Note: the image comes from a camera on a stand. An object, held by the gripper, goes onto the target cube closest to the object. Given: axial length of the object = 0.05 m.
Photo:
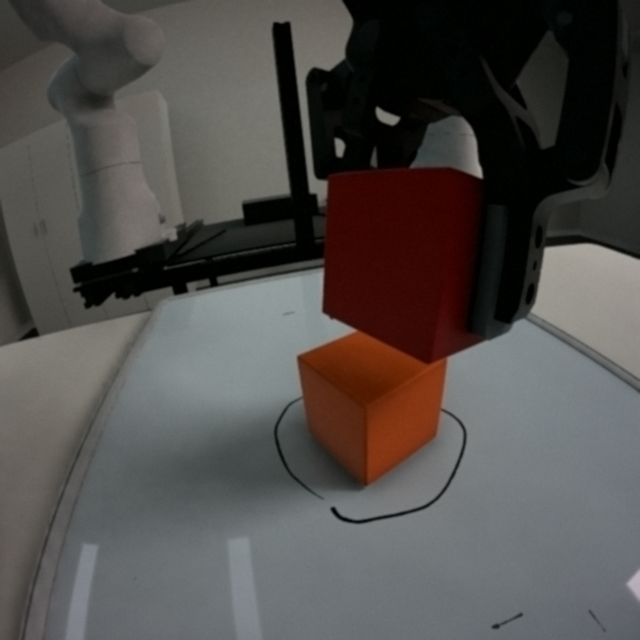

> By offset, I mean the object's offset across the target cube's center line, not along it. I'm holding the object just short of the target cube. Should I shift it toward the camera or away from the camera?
I should shift it away from the camera.

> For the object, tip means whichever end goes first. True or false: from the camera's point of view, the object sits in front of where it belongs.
True

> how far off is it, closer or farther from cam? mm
closer, 18 mm

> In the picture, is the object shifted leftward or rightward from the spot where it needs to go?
It's shifted rightward.

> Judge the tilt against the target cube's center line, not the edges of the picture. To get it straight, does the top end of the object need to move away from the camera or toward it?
Toward

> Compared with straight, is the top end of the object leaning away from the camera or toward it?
Away

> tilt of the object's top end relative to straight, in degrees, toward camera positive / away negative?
-8°

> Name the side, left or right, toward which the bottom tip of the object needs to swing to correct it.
right

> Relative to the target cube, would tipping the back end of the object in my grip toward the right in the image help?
No
